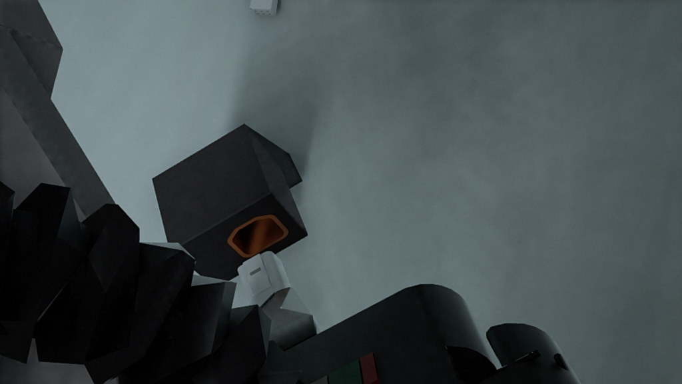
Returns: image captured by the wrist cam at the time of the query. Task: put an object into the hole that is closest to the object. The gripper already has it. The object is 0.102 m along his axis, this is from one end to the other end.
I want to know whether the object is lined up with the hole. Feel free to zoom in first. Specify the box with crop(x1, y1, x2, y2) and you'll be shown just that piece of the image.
crop(190, 190, 310, 310)
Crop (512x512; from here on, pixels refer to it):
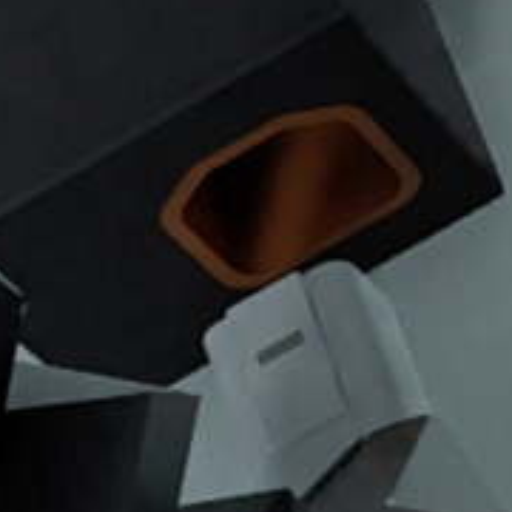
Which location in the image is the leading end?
[297, 322]
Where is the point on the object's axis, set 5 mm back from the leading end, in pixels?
[322, 390]
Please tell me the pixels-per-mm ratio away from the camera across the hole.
10.7
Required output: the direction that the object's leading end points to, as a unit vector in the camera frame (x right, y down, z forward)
[-0.34, -0.73, 0.60]
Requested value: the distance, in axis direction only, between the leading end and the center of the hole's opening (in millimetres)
7 mm
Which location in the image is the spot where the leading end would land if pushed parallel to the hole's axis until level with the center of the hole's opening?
[265, 227]
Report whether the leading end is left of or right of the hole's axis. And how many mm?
Left, 2 mm
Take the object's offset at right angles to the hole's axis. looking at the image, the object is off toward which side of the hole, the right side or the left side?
the left side
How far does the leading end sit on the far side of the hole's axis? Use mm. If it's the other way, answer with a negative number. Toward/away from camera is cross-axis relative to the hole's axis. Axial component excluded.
2
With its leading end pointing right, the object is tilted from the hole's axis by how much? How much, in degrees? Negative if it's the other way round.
0
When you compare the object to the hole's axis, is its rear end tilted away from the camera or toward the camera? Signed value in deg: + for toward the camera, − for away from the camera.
-3
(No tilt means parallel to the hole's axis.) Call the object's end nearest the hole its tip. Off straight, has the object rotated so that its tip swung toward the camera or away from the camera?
Toward the camera
